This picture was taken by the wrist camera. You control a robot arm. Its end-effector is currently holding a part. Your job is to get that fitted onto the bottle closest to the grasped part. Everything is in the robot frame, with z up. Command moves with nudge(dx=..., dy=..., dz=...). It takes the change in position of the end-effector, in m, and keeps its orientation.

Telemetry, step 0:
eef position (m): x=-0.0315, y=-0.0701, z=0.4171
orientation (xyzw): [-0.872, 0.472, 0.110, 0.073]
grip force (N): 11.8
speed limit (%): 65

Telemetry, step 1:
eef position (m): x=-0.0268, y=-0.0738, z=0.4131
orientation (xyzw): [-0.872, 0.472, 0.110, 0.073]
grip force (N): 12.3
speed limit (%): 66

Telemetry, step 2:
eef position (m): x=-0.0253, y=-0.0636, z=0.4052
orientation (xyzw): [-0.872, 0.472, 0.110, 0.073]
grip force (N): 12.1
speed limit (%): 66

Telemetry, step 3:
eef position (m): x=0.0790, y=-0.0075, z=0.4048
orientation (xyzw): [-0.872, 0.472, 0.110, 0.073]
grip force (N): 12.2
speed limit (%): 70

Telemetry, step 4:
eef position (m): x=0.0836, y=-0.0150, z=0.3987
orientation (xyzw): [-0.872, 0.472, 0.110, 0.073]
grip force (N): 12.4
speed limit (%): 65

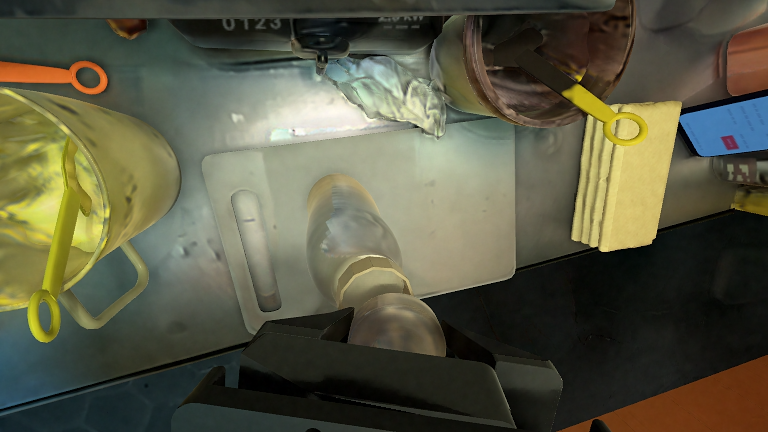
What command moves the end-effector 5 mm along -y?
nudge(dx=0.0000, dy=-0.0050, dz=0.0000)

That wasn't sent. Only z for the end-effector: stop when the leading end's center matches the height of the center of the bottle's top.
nudge(dx=0.0000, dy=0.0000, dz=-0.0109)
